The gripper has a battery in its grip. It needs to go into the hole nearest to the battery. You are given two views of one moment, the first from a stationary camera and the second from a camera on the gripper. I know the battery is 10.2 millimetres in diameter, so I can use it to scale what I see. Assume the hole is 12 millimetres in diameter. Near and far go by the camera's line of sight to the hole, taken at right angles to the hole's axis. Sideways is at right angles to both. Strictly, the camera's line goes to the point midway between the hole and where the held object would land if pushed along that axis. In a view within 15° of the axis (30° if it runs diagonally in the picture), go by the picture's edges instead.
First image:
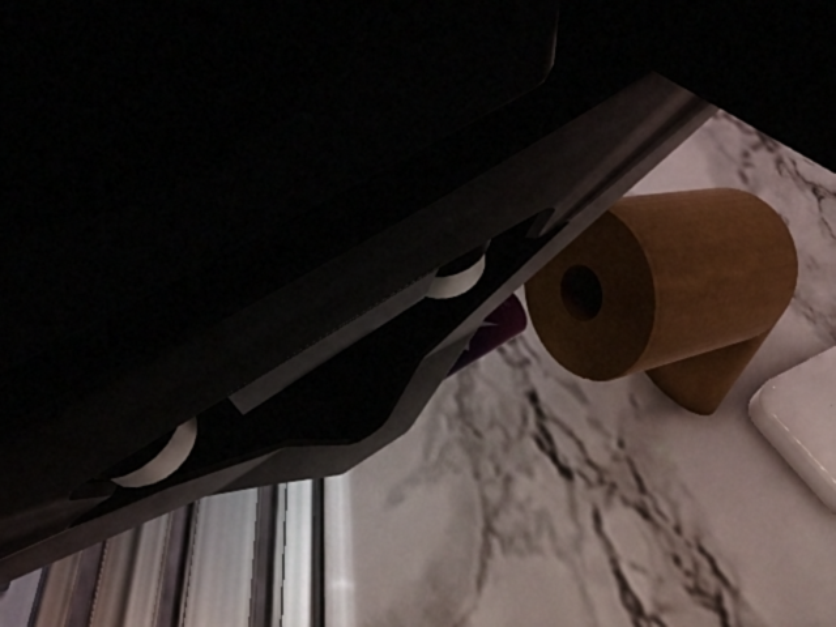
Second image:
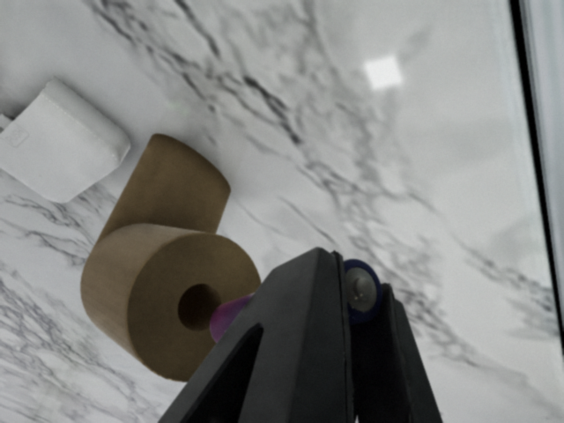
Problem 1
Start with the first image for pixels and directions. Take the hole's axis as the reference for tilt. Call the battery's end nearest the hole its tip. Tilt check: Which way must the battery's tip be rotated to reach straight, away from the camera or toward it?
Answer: The tip must be rotated 9° away from the camera.
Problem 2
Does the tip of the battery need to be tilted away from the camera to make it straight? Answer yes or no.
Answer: yes
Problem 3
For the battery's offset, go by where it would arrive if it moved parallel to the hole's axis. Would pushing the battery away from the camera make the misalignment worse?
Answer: No
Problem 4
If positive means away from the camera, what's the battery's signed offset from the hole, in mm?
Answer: -2 mm
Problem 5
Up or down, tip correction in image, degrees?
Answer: Down 18°
